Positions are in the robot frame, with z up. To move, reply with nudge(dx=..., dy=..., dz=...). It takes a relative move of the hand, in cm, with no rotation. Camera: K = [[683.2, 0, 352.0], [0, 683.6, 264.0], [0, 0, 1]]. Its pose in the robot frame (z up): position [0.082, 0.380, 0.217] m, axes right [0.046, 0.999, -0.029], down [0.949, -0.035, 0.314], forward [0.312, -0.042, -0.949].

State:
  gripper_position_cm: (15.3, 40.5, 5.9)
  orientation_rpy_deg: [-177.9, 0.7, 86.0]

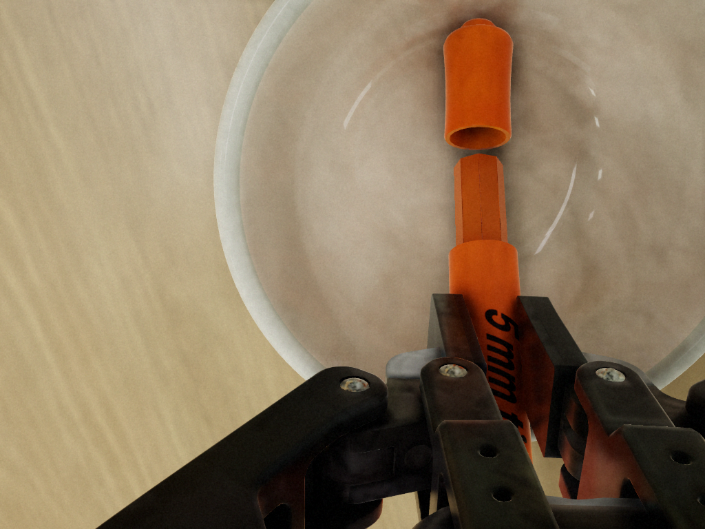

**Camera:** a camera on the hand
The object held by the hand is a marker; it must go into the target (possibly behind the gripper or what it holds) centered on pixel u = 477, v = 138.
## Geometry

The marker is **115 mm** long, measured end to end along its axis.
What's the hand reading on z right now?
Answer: 5.9 cm
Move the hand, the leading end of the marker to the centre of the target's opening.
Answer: nudge(dx=-0.9, dy=-0.1, dz=0.6)
